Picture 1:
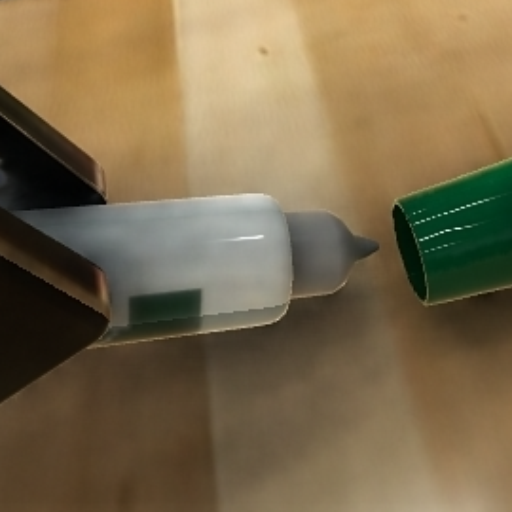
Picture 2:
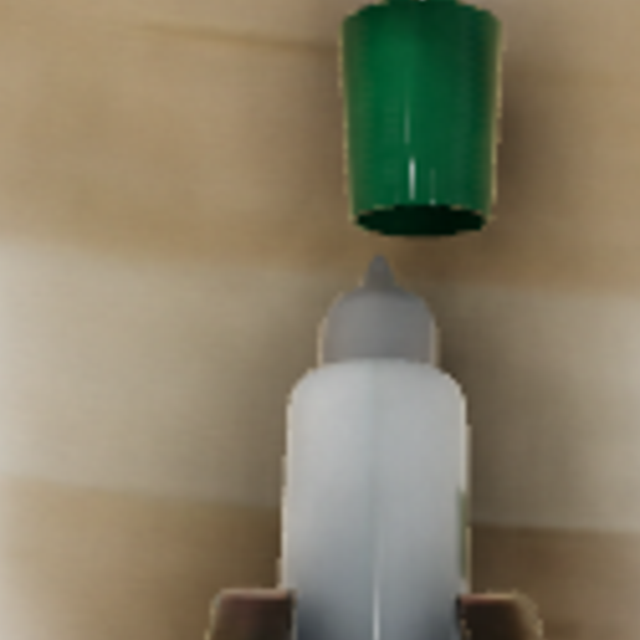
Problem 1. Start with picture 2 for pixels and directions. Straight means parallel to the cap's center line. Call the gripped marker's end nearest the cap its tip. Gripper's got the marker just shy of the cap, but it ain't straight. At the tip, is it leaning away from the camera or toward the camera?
Away
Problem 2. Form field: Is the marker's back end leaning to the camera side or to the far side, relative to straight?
The back end leans 15° to the camera side.
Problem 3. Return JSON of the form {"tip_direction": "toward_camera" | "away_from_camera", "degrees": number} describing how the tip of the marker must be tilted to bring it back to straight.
{"tip_direction": "toward_camera", "degrees": 15}
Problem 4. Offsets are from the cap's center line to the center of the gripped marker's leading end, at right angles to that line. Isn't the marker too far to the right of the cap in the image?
No
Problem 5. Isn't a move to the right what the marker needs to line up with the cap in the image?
Yes
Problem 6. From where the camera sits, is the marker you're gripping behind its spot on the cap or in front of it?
Behind
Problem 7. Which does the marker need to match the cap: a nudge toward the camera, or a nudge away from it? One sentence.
It needs a nudge toward the camera.
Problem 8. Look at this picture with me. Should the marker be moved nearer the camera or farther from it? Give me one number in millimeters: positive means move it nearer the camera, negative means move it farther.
+2.1 mm
